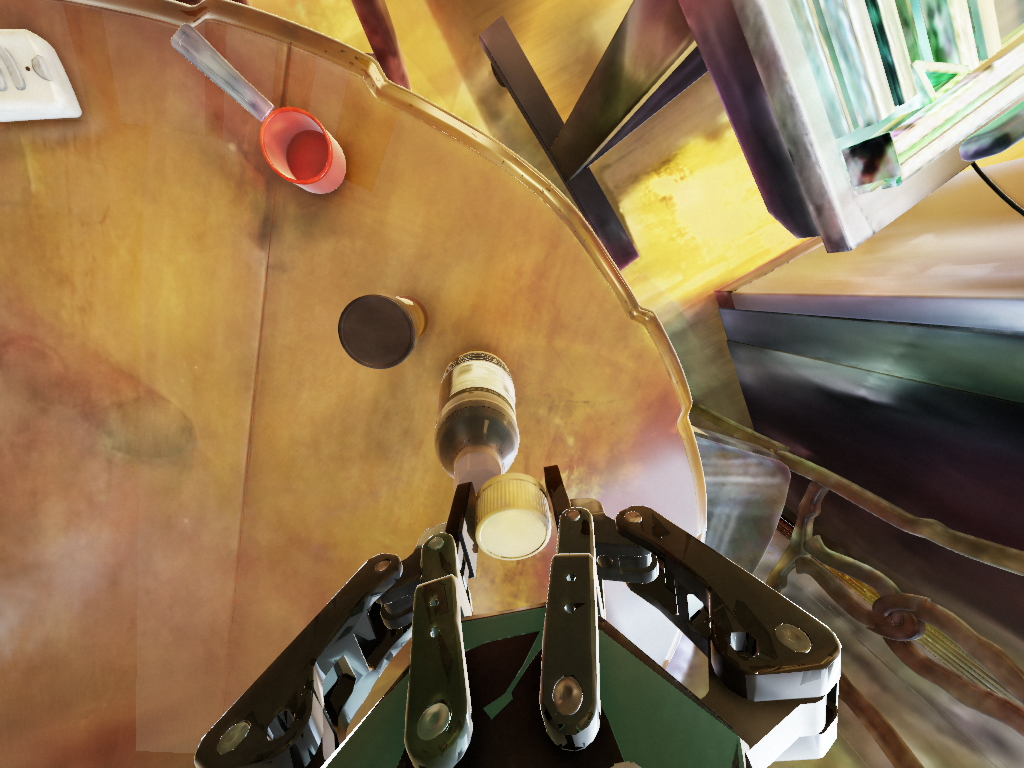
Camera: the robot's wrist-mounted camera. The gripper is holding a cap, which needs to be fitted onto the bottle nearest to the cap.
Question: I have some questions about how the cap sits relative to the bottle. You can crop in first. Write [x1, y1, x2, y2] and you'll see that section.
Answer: [390, 380, 560, 550]
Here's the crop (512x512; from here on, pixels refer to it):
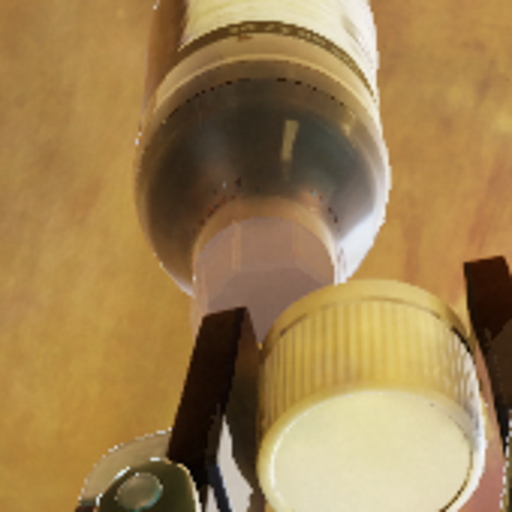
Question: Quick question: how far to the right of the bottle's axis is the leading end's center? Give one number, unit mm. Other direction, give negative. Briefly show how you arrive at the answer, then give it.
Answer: Leading end at (365, 363), bottle at (273, 333)
Gap along the axis ≈ 10.1 mm
Pushed straight on, it lands at (359, 327)
Its miss has a component of 85.9 px right
Scale that way ≈ 6.15 px/mm
Offset = 85.9 / 6.15 = 14.0 mm
Answer: 14.0
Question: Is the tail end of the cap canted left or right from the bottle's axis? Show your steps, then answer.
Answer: Leading end at (365, 363)
20 mm back along its center line: (373, 470)
If it were straight, that would be at (381, 450)
The difference has a component of 9.1 px left
At about 7.3 px/mm, that's 9.1 / 7.3 = 1.2 mm
Its tail end leans asin(1.2 / 20) = 3° that way, so its leading end points right
Answer: Left
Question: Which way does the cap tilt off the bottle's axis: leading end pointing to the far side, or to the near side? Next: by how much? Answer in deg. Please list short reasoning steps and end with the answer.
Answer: If it were straight, the cap would be seen about 35° from end-on
It's seen about 45° from end-on
Its tail end leans 45 - 35 = 10° to the far side, so its leading end points to the near side
Answer: 10° to the near side
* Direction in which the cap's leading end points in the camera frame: [-0.06, -0.44, 0.90]
